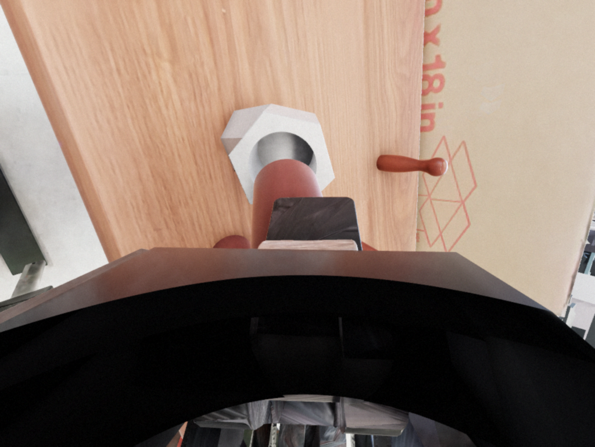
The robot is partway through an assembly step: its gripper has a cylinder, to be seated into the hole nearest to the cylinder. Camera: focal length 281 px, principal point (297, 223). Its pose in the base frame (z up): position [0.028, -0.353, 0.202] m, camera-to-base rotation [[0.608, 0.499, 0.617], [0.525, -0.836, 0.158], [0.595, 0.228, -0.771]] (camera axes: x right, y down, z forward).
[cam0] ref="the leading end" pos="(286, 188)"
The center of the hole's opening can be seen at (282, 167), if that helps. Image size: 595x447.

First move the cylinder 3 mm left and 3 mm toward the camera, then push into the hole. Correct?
No. Tilt the cylinder's rear end 7.1° left and 9.2° toward the camera, pivoting on its leading end. Then make that move, and guide it straight in.
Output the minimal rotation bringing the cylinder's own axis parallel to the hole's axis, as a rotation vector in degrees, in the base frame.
[-2, -9, -7]
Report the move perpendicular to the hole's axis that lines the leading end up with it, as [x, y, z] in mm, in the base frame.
[-3.9, 0.9, -1.0]
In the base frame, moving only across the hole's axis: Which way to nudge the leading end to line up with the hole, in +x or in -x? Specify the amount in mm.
4 mm -x
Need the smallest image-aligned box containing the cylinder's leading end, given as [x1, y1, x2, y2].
[253, 158, 318, 215]
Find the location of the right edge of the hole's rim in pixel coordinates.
(316, 172)
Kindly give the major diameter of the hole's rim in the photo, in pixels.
69
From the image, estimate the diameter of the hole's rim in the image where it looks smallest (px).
67
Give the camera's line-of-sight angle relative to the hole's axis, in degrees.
16.2
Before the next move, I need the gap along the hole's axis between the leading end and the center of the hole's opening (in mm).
20
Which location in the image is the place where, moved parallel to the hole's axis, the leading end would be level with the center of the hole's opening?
(287, 174)
